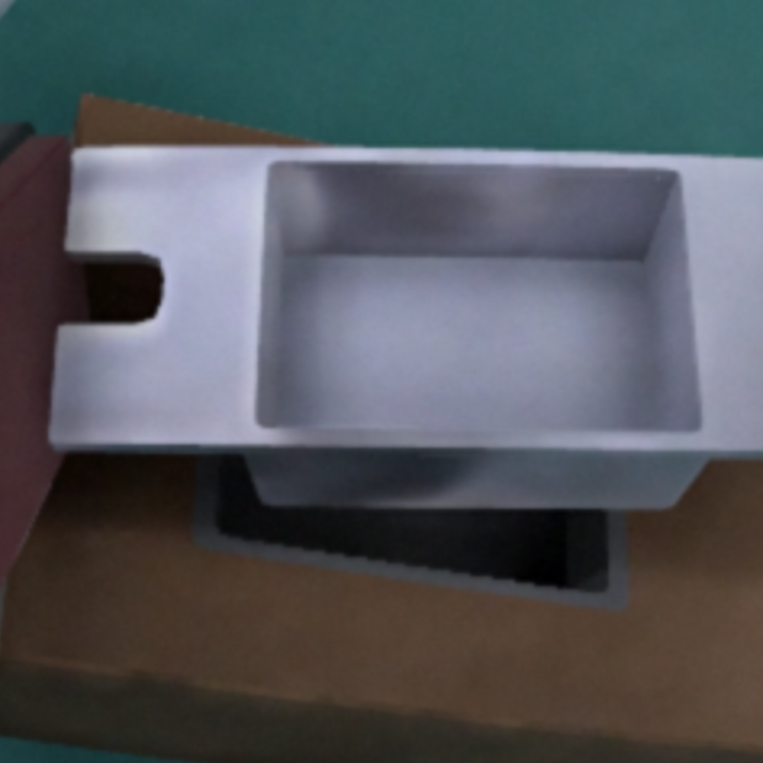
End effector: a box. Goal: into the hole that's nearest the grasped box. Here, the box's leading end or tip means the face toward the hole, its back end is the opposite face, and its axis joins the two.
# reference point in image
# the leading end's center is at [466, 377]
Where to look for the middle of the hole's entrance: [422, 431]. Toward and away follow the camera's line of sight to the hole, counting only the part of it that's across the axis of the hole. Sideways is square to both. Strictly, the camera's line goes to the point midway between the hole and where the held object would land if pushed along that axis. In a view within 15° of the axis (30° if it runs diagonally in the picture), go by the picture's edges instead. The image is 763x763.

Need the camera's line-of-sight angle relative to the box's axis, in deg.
26
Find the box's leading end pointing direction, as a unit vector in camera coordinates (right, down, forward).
[-0.03, 0.39, 0.92]
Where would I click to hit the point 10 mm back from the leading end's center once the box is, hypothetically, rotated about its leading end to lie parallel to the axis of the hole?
[513, 317]
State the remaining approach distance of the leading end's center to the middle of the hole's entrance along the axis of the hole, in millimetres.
11.1 mm
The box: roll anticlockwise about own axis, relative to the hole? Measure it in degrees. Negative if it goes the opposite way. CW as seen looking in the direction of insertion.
2
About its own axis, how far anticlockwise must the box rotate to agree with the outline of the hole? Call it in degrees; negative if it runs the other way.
-2
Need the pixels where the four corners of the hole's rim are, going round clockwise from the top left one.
[237, 270], [601, 343], [609, 595], [214, 534]
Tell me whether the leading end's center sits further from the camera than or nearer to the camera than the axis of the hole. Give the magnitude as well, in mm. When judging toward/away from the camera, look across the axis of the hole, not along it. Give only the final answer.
0.5 mm nearer
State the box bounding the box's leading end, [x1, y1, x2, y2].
[257, 250, 675, 513]
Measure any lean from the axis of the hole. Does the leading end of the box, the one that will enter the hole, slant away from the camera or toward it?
away
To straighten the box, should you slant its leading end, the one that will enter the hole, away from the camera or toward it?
toward
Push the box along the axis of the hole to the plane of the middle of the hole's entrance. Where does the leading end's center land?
[420, 435]
